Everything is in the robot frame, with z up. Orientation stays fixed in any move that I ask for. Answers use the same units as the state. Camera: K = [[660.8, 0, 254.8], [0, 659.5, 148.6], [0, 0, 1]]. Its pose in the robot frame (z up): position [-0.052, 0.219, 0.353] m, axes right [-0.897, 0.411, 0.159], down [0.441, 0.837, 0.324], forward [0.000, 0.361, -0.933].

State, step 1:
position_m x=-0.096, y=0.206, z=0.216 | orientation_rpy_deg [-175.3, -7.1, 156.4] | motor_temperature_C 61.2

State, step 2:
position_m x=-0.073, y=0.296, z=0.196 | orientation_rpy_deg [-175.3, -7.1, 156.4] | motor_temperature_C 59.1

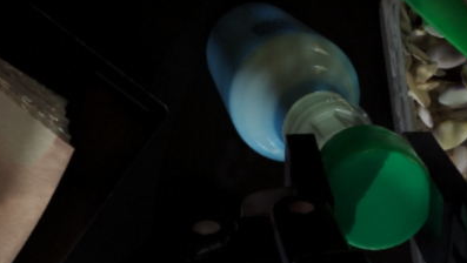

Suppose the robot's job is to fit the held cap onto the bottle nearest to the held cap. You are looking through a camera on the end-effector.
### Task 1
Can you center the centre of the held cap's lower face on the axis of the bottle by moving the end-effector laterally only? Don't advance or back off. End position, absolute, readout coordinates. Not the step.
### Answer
x=-0.073, y=0.298, z=0.196
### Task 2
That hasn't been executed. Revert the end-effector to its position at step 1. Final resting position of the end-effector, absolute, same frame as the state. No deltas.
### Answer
x=-0.096, y=0.206, z=0.216
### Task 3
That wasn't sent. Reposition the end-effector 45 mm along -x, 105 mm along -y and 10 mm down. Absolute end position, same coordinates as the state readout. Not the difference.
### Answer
x=-0.118, y=0.191, z=0.186
